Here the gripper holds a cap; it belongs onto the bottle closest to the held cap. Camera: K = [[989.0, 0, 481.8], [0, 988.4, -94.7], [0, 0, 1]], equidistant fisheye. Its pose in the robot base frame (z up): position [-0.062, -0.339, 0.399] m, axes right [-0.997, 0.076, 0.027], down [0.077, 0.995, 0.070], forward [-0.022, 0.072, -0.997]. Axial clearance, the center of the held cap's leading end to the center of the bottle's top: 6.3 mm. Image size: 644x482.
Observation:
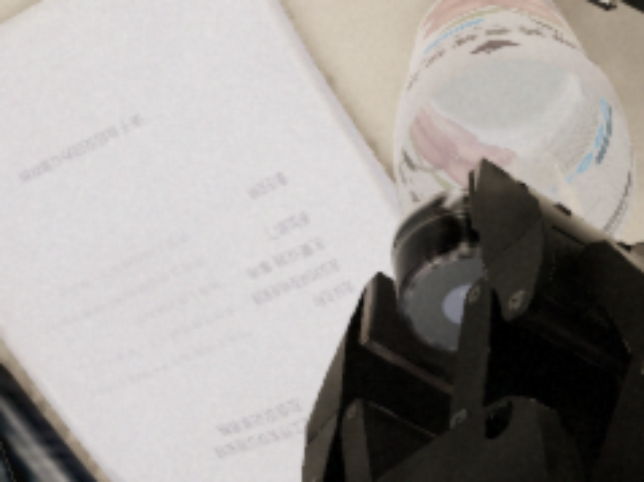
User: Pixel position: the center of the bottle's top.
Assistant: (527, 232)
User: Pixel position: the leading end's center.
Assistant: (463, 245)
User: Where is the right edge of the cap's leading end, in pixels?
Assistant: (535, 235)
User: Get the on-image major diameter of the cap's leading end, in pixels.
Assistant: 145
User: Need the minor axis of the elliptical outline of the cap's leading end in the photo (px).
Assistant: 111
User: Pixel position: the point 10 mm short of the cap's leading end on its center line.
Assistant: (467, 273)
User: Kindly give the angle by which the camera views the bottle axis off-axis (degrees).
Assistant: 23
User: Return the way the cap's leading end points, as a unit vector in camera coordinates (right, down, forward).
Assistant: [-0.10, -0.32, 0.94]
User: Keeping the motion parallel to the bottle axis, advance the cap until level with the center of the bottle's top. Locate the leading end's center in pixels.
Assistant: (463, 234)
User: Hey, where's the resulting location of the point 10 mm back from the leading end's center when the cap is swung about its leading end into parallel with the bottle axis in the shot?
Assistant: (464, 263)
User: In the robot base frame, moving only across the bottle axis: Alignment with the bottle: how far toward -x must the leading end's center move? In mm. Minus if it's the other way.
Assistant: 14.4
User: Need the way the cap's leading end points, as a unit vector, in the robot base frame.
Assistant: [0.05, -0.26, -0.97]
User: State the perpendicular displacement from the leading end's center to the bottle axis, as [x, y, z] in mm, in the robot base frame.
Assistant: [-14.4, 0.9, 0.0]
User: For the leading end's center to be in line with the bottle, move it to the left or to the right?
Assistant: Right
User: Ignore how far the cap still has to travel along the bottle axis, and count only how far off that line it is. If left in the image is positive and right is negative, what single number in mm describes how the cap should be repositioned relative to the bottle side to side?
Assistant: -14.4 mm
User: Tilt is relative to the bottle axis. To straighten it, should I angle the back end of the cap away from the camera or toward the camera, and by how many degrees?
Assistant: Toward the camera, 15 degrees
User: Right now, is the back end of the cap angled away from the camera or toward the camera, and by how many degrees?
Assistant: Away from the camera, 15 degrees
